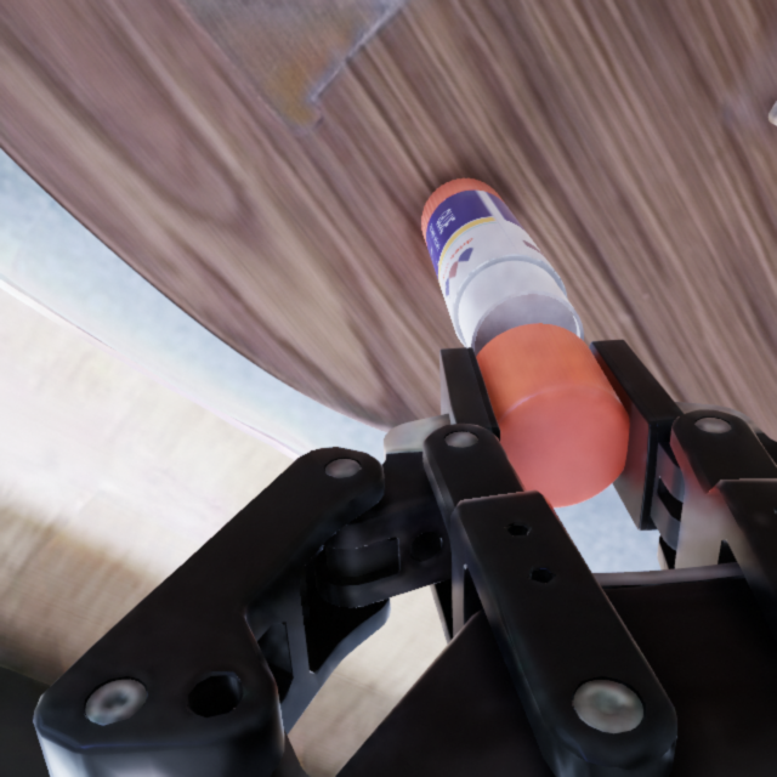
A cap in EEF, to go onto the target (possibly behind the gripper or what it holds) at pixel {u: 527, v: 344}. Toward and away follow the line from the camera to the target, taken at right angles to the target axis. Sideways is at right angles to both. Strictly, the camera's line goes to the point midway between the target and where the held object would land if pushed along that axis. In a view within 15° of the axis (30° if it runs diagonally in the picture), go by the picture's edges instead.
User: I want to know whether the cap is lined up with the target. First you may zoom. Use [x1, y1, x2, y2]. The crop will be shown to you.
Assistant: [400, 220, 710, 530]
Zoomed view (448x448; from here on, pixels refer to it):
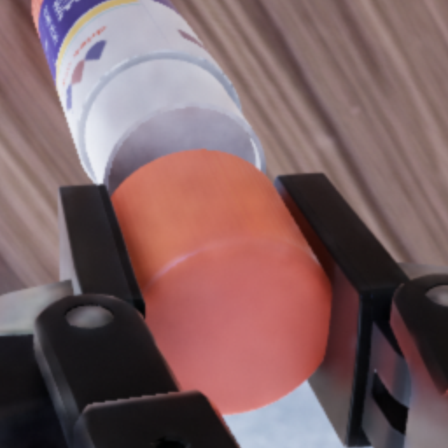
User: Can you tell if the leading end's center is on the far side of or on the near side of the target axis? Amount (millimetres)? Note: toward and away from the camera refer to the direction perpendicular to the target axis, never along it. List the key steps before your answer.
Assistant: Leading end at (190,234), target at (184,179)
Gap along the axis ≈ 6.2 mm
Pushed straight on, it lands at (181,216)
Its miss has a component of 31.4 px to the far side
Scale that way ≈ 6.1 px/mm
Offset = 31.4 / 6.1 = 5.1 mm
Answer: 5.1 mm to the far side
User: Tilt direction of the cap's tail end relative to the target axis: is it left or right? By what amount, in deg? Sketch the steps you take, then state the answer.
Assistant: Leading end at (190,234)
20 mm back along its center line: (222,309)
If it were straight, that would be at (223,304)
The difference has a component of 3.0 px left
At about 7.97 px/mm, that's 3.0 / 7.97 = 0.4 mm
Its tail end leans asin(0.4 / 20) = 1° that way, so its leading end points right
Answer: 1° left
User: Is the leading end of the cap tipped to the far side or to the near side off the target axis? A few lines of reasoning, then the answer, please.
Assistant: If it were straight, the cap would be seen about 29° from end-on
It's seen about 31° from end-on
Its tail end leans 31 - 29 = 2° to the far side, so its leading end points to the near side
Answer: near side
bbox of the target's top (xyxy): [102, 101, 266, 252]
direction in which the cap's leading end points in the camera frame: [-0.06, -0.48, 0.87]
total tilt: 2°
